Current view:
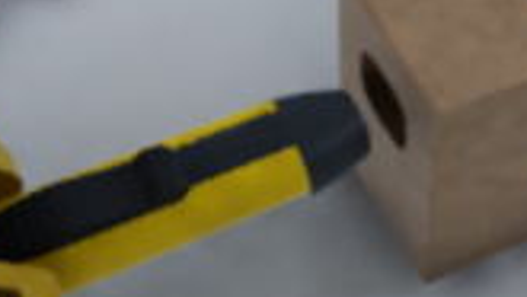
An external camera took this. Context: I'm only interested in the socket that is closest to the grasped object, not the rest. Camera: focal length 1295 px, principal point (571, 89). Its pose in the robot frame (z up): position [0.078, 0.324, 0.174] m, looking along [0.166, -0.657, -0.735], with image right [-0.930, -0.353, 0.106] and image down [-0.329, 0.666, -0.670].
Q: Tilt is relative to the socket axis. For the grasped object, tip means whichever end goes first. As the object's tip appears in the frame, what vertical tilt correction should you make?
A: Tip tilted down
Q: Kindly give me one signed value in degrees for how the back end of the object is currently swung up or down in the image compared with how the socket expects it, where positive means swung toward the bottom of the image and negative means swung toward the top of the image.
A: +2°
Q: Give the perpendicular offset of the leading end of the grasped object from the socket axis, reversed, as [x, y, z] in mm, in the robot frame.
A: [5.1, -4.0, -5.6]
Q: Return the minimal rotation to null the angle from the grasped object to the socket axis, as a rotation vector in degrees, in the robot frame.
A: [4, -3, 2]
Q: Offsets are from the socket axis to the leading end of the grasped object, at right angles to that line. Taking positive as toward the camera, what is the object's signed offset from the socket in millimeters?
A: +8.4 mm
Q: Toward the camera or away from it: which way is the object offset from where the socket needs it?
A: Toward
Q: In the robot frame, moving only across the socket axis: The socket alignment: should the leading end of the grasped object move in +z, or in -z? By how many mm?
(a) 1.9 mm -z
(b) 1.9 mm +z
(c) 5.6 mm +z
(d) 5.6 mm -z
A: d
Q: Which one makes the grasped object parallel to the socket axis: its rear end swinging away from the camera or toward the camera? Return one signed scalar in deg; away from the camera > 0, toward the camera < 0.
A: -5
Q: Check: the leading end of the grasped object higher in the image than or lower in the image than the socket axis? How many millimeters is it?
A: lower, 1.6 mm
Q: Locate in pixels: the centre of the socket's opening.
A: (382, 100)
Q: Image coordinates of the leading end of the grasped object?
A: (359, 120)
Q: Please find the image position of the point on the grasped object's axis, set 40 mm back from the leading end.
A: (77, 233)
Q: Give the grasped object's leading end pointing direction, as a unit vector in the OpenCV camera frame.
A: [0.87, -0.36, 0.33]
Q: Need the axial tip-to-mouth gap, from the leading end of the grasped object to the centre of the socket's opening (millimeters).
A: 6.7 mm
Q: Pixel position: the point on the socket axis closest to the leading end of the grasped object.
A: (341, 115)
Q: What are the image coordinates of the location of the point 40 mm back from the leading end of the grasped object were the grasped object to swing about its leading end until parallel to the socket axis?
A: (73, 223)
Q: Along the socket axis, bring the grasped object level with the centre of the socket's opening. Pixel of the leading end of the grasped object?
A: (402, 105)
